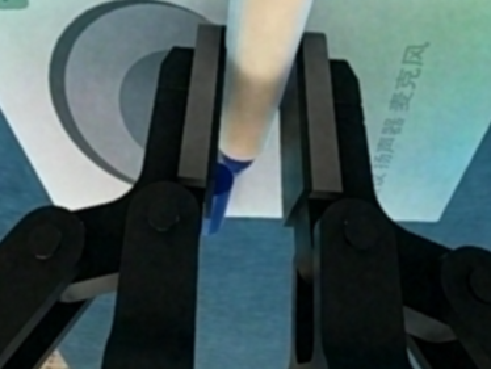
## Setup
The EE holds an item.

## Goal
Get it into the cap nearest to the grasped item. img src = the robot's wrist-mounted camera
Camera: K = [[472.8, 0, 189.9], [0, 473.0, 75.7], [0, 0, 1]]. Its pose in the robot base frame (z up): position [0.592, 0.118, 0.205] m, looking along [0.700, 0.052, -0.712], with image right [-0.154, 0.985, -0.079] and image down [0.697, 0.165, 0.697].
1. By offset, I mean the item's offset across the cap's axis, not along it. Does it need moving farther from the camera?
Yes.

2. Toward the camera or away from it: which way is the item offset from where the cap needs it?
Toward

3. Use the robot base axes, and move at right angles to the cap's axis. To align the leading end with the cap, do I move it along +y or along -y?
-y

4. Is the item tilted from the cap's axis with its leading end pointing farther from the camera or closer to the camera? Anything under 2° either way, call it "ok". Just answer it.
farther

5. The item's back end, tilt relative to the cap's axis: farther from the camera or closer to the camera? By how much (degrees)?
closer, 12.2°

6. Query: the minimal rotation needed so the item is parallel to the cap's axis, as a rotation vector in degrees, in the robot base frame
[1, -12, -2]

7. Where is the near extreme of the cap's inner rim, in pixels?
(210, 193)

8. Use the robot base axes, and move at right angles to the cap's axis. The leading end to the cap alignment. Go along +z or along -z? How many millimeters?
-z, 4 mm

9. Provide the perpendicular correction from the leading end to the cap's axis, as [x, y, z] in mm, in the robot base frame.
[0.6, -5.9, -4.0]

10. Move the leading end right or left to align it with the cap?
left

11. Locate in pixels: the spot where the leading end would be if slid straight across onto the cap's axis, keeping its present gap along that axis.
(217, 155)

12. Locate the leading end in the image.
(235, 167)

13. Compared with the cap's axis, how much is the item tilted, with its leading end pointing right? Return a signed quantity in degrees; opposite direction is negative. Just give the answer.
0.7

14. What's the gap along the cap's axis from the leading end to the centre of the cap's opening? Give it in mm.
13 mm

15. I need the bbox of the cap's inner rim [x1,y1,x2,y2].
[195, 162, 232, 194]

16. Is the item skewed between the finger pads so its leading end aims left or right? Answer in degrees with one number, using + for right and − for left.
0.0

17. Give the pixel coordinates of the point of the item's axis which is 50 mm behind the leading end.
(252, 85)

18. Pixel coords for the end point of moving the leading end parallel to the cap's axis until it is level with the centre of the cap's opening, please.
(230, 189)

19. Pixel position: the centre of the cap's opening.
(213, 177)
